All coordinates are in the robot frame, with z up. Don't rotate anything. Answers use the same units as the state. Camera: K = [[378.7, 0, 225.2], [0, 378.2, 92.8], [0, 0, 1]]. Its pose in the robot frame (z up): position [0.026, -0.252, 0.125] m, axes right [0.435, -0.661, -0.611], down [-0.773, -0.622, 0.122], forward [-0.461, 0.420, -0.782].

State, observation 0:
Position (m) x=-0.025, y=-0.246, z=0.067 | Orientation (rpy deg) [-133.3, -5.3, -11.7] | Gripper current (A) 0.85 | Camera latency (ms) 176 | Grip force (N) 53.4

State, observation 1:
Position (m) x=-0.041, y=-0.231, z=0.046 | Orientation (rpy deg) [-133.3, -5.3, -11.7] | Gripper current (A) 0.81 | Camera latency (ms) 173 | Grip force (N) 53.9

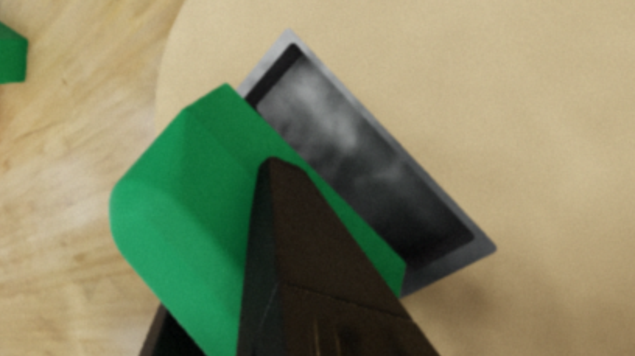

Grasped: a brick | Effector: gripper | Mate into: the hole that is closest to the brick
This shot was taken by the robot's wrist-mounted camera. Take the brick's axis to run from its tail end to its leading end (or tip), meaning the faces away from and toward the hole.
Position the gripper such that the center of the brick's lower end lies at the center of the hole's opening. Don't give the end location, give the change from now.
x=0.013, y=-0.004, z=-0.011
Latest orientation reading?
[-133.3, -5.3, -11.7]
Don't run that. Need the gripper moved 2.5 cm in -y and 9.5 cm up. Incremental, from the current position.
x=0.000, y=-0.025, z=0.095
